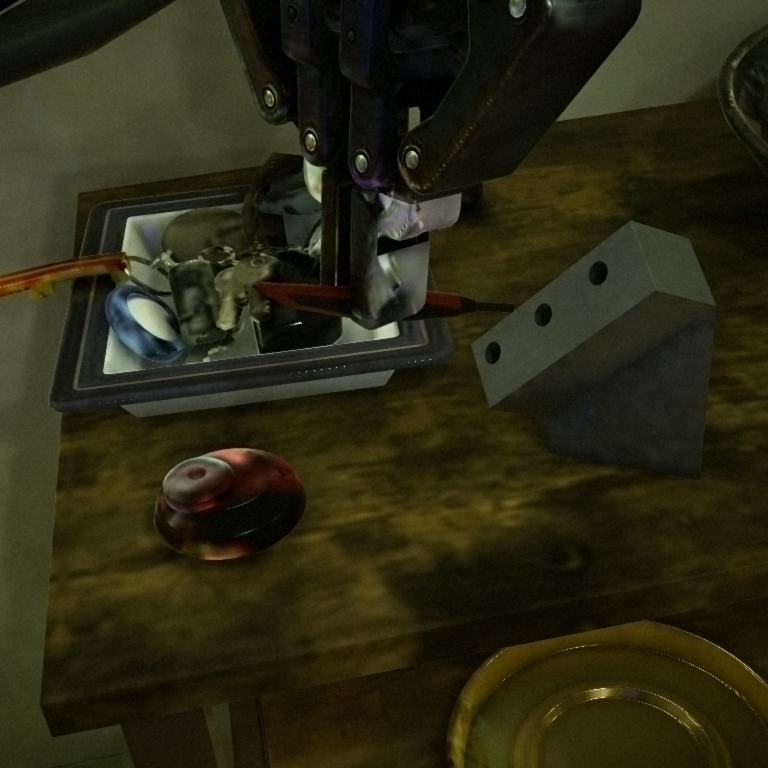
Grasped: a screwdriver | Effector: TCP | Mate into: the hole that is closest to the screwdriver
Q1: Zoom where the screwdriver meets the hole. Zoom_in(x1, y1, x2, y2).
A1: zoom_in(450, 230, 630, 410)
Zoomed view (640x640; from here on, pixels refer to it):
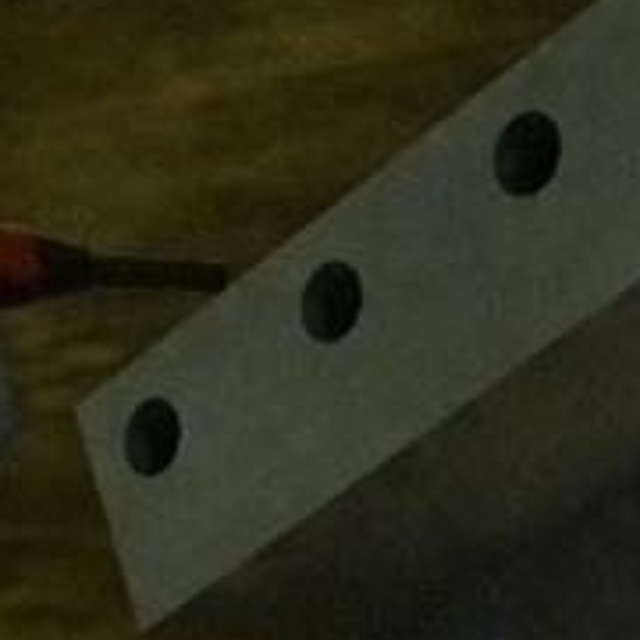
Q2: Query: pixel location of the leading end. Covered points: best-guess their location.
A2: (217, 277)
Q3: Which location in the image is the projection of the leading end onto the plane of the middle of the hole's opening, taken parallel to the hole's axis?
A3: (386, 315)
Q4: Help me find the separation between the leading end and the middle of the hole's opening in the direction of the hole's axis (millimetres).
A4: 20.4 mm
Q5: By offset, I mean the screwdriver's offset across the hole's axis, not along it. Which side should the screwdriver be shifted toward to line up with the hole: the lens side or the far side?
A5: the far side
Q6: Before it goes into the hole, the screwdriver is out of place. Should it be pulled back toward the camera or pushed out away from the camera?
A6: Pushed out
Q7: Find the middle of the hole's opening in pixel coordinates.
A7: (331, 301)
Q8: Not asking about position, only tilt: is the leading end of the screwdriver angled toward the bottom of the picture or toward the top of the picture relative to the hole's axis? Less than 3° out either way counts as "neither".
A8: up
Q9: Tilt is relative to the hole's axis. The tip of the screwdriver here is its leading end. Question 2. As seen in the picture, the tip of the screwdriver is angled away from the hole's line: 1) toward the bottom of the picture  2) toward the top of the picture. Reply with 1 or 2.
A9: 2
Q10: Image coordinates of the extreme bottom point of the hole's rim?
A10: (321, 343)
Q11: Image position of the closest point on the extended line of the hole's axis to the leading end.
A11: (162, 264)
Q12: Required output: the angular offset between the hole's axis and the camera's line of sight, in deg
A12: 45°
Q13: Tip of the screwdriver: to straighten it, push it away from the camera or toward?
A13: Toward
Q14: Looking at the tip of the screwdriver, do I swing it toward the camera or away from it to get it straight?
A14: Toward
